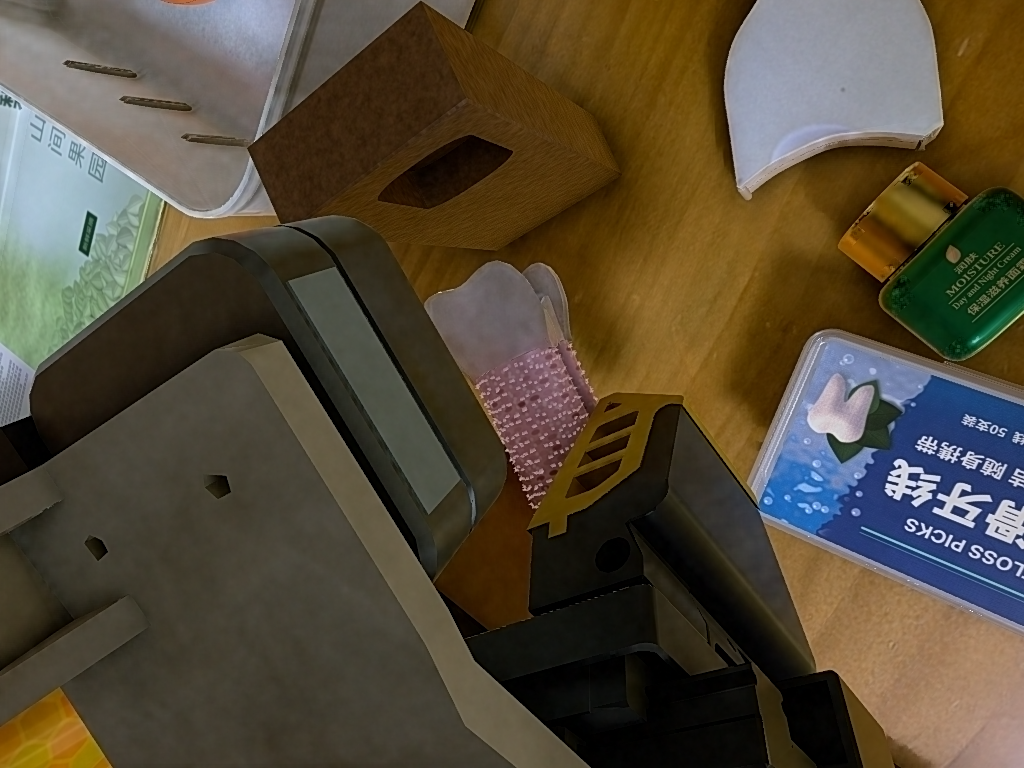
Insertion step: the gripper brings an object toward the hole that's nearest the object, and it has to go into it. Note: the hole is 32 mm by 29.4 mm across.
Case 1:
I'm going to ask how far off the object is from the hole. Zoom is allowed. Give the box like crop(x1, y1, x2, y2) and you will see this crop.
crop(190, 0, 720, 530)
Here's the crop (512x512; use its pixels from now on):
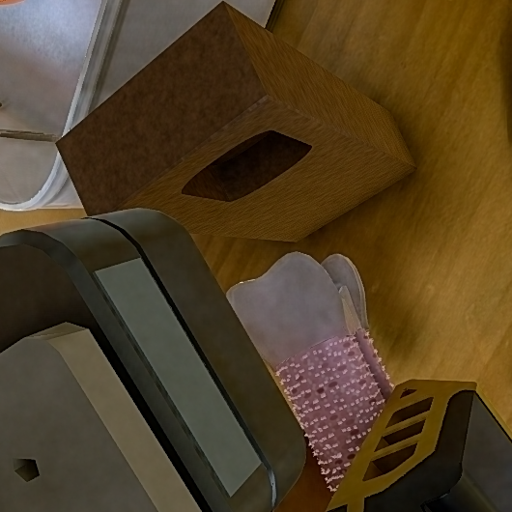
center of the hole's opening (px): (248, 169)
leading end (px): (284, 269)
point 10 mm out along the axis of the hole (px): (264, 203)
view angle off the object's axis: 79 degrees
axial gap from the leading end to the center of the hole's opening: 27.4 mm
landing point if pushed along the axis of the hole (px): (241, 175)
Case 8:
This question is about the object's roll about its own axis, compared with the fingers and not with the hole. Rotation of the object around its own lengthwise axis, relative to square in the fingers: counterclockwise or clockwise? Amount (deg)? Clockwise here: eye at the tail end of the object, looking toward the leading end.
clockwise, 1 degree
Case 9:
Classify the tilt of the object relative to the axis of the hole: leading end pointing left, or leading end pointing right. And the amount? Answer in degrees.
0 degrees
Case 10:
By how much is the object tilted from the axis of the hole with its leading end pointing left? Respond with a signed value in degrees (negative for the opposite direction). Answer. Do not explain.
0
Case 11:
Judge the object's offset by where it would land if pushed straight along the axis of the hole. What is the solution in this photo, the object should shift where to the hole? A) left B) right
B
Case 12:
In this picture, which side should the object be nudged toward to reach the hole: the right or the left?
It should be nudged toward the right.
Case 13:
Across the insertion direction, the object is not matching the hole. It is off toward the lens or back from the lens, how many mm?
Back from the lens, 2.0 mm.
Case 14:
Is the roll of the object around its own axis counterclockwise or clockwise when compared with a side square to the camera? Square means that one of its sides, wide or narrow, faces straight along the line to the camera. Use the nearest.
counterclockwise
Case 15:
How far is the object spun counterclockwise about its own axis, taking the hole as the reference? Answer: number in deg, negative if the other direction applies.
-1
